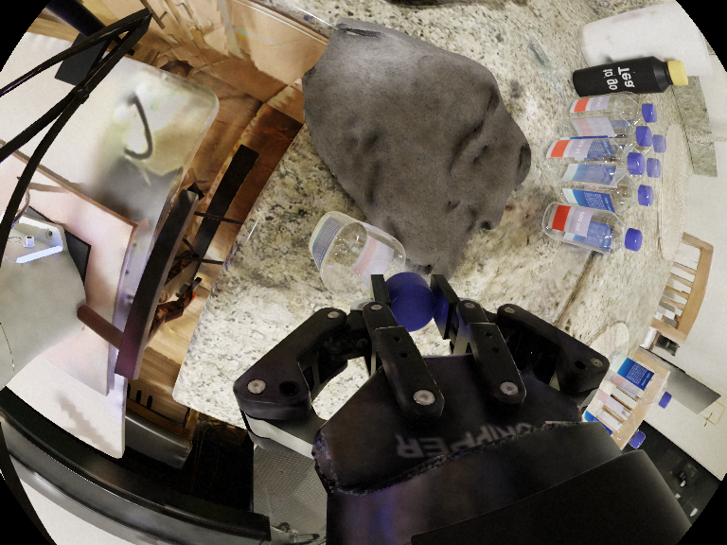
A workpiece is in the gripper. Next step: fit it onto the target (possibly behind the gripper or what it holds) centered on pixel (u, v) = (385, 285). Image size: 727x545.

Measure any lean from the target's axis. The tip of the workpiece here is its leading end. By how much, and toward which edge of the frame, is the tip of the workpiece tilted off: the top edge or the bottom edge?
5° toward the top edge
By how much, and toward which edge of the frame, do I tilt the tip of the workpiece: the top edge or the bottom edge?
5° toward the bottom edge
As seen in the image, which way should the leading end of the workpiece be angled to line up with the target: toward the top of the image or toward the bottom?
bottom
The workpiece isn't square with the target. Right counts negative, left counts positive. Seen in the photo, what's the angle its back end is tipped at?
12°
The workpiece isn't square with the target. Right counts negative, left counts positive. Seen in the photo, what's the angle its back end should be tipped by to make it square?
-12°
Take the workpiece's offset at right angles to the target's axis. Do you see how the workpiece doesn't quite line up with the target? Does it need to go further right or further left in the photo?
It needs to go further left.
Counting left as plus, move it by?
7.8 mm
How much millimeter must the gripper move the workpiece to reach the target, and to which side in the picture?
7.8 mm to the left
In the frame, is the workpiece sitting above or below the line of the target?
Below
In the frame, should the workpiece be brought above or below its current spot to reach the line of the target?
Above
